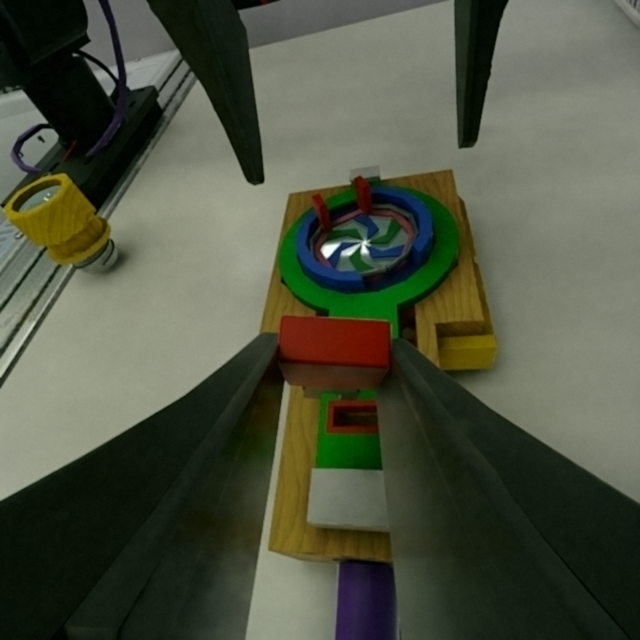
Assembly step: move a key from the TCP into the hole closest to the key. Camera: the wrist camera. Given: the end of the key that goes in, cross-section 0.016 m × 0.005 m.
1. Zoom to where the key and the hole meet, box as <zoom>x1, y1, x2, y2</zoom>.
<zoom>190, 230, 390, 430</zoom>
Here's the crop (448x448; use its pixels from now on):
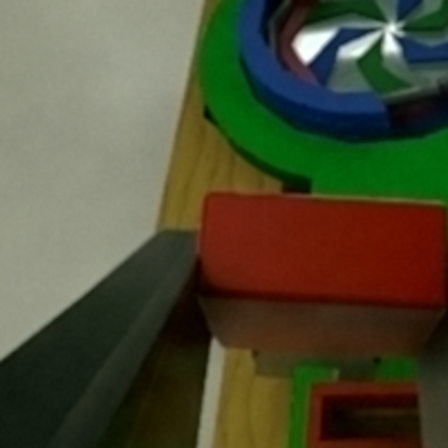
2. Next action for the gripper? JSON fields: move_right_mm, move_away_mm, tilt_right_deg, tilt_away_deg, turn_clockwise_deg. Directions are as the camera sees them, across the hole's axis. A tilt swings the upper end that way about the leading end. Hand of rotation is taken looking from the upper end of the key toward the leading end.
{"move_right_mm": 6.2, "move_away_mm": -5.5, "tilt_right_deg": -7, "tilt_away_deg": 18, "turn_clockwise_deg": 0}
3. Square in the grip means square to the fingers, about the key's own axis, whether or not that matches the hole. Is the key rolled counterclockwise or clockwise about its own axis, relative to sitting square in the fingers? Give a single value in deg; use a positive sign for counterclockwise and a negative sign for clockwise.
0
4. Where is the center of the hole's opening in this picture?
(381, 417)
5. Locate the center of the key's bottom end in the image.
(314, 368)
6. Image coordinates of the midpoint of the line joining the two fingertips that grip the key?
(324, 222)
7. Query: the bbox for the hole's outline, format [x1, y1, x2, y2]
[322, 396, 440, 438]
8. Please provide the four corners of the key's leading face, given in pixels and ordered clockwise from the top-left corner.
(265, 353), (365, 359), (364, 382), (263, 376)
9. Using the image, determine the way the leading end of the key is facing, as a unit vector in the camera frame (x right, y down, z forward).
[0.01, 0.38, 0.92]
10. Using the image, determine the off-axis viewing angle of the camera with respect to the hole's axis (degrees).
23°
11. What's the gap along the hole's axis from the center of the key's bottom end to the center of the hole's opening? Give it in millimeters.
12.1 mm
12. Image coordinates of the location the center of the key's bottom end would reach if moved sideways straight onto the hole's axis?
(368, 383)
